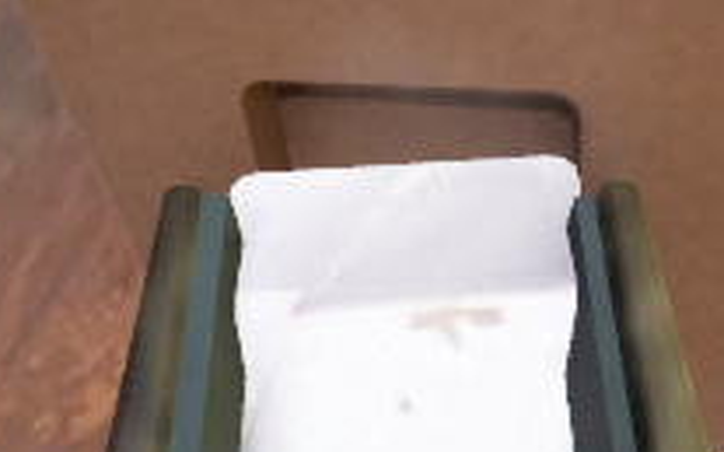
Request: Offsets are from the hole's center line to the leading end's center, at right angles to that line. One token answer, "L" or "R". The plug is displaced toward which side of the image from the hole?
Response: R
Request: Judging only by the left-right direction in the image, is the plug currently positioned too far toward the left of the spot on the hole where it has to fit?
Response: No
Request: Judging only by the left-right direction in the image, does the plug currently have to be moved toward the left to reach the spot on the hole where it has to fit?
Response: Yes
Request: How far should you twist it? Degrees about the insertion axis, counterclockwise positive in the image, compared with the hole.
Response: +4
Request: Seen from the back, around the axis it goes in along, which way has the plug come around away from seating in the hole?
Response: Clockwise
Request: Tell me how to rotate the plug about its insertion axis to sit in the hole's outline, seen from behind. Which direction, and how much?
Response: Counterclockwise, 4 degrees
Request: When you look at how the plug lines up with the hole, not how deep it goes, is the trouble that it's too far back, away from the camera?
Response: Yes
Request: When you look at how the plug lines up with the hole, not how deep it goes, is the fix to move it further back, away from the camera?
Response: No
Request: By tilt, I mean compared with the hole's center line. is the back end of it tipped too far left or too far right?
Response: right
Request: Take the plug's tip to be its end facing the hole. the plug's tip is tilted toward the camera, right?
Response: no
